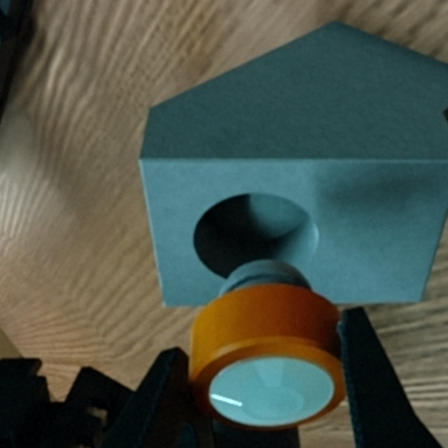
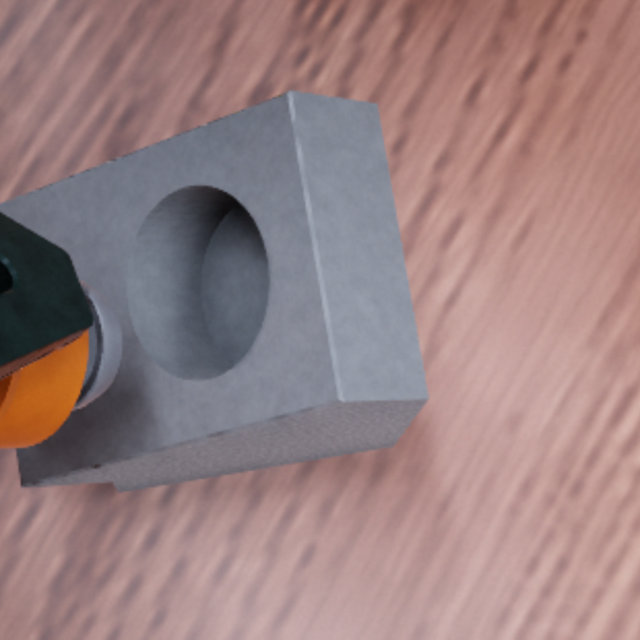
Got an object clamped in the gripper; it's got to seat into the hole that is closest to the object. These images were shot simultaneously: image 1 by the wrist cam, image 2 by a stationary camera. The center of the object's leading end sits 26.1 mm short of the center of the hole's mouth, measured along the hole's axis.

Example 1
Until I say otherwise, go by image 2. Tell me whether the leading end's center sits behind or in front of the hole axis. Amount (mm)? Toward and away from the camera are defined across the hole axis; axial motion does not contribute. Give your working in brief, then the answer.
Image 2: leading end at [84, 344], hole at [196, 283]
Image 1: leading end at [266, 287], hole at [256, 242]
Let g be the gap along the axis, d the offset away from image 2's camera, and s the offset downward in image 2
s ≈ 10.4 mm
In image 2 it looks 17.4 mm out along the axis: 0.69 g + 0.72 d - 0.02 s = 17.4
In image 1 it looks 2.0 mm across the axis (right is positive): 0.97 d + 0.26 s = 2.0
Solving: g = 26.3 mm, d = -0.7 mm
Final answer: In front, 0.7 mm
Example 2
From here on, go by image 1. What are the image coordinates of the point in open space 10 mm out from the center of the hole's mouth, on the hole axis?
[256, 268]
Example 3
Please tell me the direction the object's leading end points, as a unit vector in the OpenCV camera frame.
[-0.09, -0.72, 0.69]
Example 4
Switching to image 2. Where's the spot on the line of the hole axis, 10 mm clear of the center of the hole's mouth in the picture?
[154, 281]
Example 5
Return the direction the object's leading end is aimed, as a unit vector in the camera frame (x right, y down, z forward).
[0.59, 0.02, 0.81]
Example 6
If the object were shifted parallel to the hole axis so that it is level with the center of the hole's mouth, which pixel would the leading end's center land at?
[198, 344]
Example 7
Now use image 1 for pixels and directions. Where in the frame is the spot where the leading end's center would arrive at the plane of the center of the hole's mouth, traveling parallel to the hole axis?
[262, 212]
